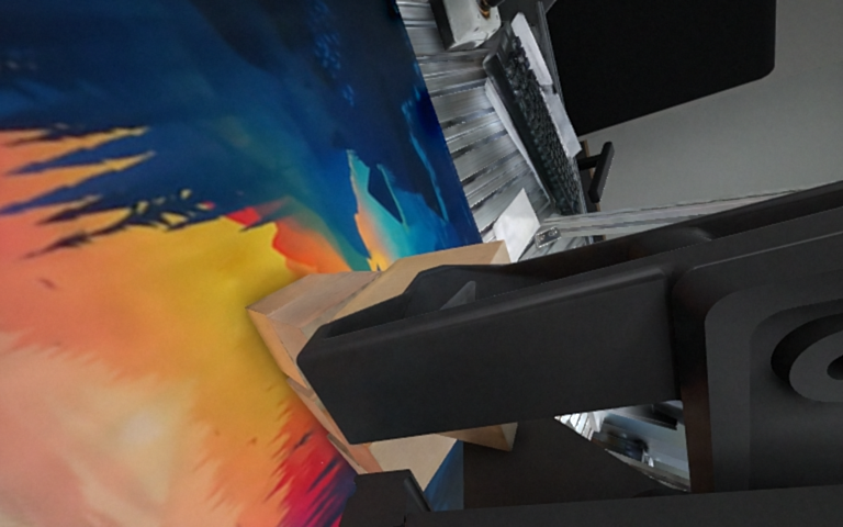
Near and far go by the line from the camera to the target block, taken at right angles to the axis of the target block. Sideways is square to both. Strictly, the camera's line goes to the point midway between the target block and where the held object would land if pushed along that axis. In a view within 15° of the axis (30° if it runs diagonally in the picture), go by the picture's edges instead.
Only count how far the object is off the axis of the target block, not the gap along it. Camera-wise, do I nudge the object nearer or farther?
farther
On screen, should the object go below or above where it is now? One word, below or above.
below
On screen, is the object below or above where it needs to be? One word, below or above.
above
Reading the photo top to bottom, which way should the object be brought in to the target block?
Toward the bottom
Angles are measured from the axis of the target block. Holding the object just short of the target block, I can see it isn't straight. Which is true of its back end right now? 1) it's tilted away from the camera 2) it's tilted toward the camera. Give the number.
1
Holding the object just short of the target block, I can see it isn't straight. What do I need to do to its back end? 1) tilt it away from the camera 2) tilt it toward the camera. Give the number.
2
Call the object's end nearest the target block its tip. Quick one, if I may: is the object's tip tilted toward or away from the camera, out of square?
Toward
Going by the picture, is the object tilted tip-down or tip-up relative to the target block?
tip-down
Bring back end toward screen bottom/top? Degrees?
Toward screen bottom, 10°
